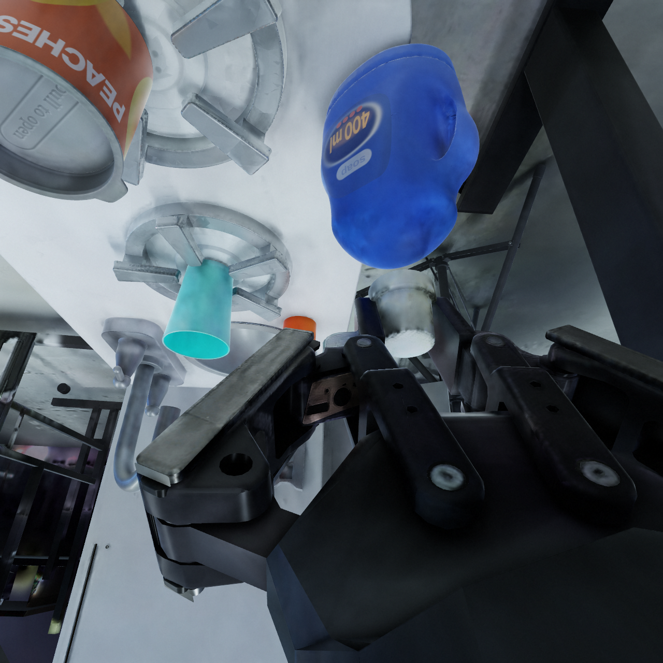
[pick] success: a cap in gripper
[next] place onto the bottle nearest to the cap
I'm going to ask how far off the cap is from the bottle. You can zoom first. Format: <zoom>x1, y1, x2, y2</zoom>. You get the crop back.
<zoom>300, 200, 490, 390</zoom>
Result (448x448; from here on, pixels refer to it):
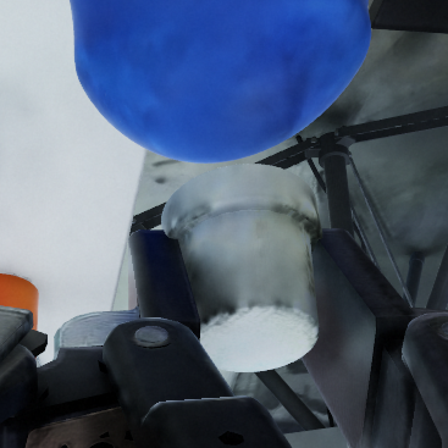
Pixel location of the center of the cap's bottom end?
(238, 214)
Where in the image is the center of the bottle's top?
(235, 134)
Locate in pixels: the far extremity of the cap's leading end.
(241, 258)
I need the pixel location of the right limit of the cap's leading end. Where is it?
(316, 204)
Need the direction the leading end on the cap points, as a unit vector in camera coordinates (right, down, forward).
[-0.01, -0.83, 0.55]
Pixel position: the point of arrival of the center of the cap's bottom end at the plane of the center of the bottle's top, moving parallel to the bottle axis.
(232, 129)
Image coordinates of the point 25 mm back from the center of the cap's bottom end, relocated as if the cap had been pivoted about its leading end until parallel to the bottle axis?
(246, 350)
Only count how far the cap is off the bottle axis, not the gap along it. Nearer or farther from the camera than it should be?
nearer
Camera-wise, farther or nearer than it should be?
Nearer
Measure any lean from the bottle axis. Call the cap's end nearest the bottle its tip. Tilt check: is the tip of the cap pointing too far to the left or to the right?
left
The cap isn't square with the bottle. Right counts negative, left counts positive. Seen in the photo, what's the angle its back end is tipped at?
-3°
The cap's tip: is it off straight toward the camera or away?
Away, by 5°.
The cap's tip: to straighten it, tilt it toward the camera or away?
Toward, by 5°.
